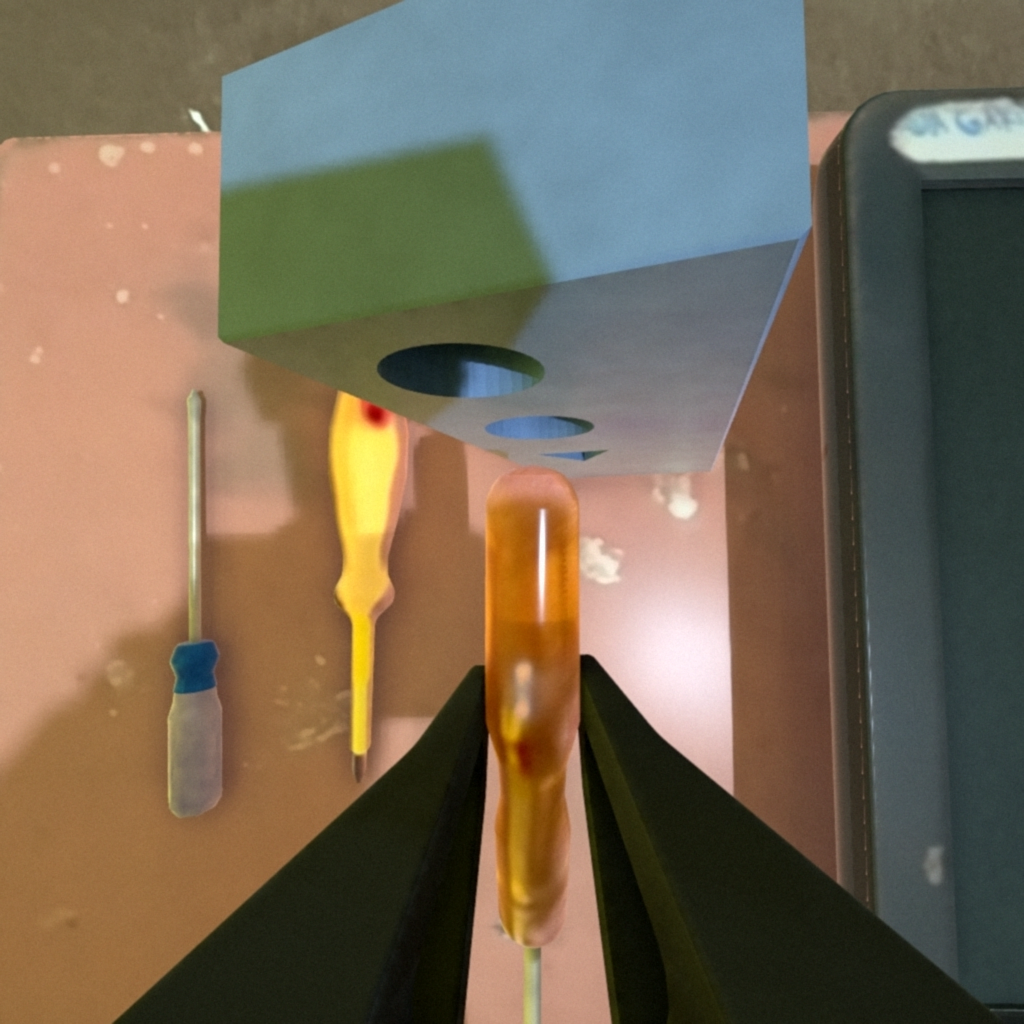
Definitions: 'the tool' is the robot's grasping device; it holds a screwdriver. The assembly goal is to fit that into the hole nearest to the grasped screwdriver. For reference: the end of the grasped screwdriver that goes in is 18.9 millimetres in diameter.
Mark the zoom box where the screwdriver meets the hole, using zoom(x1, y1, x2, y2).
zoom(300, 250, 840, 790)
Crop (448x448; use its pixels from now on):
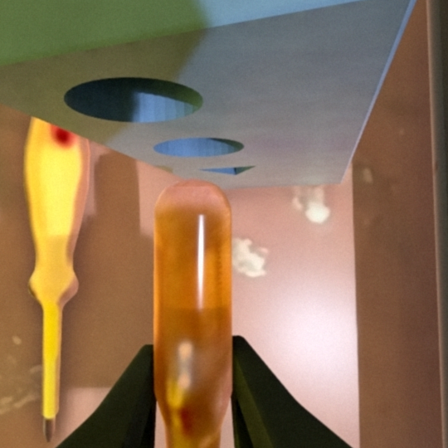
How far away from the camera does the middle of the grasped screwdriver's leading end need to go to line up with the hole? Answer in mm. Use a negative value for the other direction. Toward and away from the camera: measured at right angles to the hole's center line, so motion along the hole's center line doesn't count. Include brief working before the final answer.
Leading end at (192, 178), hole at (198, 148)
Gap along the axis ≈ 7.7 mm
Pushed straight in, it lands at (192, 146)
Its miss has a component of 2.1 px closer to the camera
Scale that way ≈ 0.87 px/mm
Offset = 2.1 / 0.87 = 2.4 mm
Final answer: 2.4
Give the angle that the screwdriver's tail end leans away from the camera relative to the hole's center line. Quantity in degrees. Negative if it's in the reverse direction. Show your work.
If it were straight, the screwdriver would be seen about 82° from end-on
It's seen about 89° from end-on
Its tail end leans 89 - 82 = 7° farther from the camera, so its leading end points closer to the camera
Final answer: 7
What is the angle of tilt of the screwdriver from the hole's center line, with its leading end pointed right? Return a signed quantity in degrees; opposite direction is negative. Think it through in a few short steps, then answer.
Leading end at (192, 178)
50 mm back along its center line: (192, 378)
If it were straight, that would be at (195, 388)
The difference has a component of 2.4 px left
At about 4.11 px/mm, that's 2.4 / 4.11 = 0.6 mm
Its tail end leans asin(0.6 / 50) = 1° that way, so its leading end points right
Final answer: 1
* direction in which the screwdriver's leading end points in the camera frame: [0.00, -1.00, -0.08]
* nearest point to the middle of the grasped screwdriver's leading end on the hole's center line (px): (198, 179)
